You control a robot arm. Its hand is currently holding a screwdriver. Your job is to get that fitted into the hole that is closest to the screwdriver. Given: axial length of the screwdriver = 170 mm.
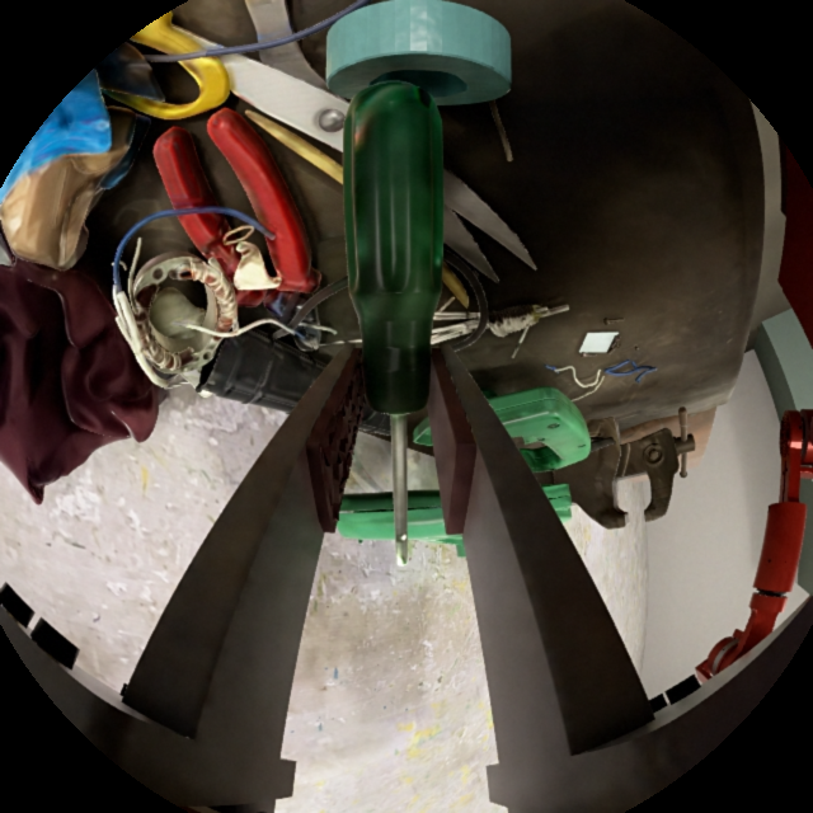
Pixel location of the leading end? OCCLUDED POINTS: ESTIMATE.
(392,90)
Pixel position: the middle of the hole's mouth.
(418,85)
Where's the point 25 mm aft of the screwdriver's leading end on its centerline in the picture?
(393,159)
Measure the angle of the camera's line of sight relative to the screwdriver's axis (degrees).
55
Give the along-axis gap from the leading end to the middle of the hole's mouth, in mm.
5.3
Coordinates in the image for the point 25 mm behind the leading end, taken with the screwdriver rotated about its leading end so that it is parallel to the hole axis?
(392,165)
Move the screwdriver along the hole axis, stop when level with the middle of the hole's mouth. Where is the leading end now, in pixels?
(392,76)
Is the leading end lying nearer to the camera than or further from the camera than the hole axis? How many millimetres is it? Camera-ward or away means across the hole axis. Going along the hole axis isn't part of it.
9.6 mm nearer
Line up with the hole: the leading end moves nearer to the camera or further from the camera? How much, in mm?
9.6 mm further
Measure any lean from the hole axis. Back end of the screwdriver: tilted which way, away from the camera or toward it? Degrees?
Toward the camera, 17°
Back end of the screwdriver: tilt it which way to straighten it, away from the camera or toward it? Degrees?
Away from the camera, 17°
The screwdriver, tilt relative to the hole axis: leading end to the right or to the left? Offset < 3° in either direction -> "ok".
ok
